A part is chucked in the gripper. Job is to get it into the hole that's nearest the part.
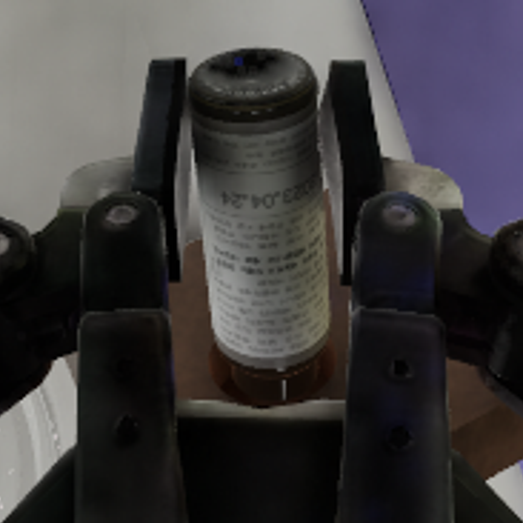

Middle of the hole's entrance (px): (271, 357)
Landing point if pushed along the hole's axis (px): (276, 382)
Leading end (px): (275, 368)
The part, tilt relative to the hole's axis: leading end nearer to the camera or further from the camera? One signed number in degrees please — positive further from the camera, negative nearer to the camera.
0
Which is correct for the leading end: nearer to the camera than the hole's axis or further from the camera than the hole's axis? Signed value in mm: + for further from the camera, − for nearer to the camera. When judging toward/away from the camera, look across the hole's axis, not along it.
-7.6
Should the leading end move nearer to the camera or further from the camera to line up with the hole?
Further
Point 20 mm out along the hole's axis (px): (265, 283)
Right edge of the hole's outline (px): (336, 352)
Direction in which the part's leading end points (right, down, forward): [0.09, 0.92, 0.38]
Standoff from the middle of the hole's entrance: 3.8 mm
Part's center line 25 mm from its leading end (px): (267, 272)
